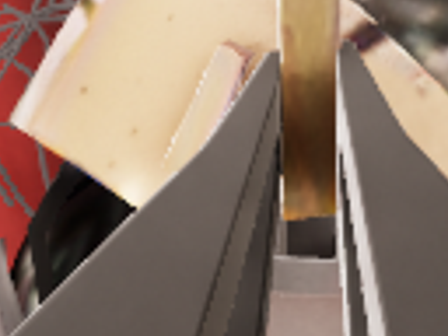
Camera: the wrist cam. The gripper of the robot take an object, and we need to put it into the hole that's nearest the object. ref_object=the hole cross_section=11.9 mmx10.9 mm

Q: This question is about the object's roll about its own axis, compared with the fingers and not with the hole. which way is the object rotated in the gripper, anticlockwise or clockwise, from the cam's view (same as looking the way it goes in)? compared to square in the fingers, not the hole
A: anticlockwise
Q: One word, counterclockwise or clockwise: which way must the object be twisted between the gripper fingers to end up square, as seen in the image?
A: clockwise
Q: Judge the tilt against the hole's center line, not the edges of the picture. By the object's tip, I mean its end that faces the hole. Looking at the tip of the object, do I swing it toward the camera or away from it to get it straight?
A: Away
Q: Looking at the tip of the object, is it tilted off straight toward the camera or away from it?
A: Toward
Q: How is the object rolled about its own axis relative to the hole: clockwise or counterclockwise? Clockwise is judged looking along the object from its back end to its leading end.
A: Counterclockwise
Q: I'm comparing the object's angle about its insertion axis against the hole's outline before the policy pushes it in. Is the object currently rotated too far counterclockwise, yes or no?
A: Yes.
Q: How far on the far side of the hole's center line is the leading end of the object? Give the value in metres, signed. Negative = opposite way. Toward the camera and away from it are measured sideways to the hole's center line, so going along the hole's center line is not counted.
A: -0.0016
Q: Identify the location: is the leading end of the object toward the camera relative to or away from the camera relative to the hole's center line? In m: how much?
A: Toward, 0.0016 m
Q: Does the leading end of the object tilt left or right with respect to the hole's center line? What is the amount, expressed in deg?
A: Right, 1 degree
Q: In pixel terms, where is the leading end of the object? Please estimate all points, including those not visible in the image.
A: (309, 197)
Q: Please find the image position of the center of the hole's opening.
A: (308, 232)
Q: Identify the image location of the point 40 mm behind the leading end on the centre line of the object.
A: (308, 14)
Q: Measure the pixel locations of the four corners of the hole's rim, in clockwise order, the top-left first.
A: (283, 207), (337, 209), (335, 259), (276, 256)
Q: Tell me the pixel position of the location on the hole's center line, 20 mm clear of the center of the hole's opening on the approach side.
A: (309, 157)
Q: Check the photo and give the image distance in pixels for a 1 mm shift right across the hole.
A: 4.8
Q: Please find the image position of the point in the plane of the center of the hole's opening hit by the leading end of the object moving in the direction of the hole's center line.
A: (308, 239)
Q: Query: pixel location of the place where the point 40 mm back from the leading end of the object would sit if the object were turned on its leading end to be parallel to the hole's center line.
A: (312, 28)
